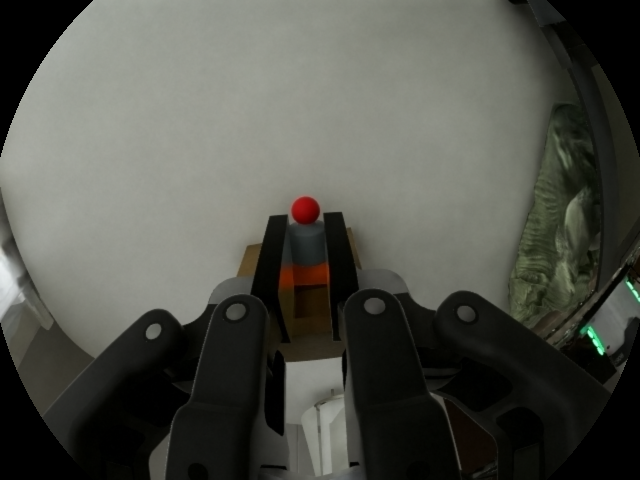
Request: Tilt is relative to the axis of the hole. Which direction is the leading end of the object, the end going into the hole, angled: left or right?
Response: left
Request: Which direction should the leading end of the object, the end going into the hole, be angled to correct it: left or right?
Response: right
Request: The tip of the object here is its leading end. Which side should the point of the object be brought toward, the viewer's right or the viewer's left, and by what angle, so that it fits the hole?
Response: The viewer's right, 8°
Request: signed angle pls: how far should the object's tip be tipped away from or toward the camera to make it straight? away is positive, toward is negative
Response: +5°
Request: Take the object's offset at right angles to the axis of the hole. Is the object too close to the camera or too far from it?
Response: Too far
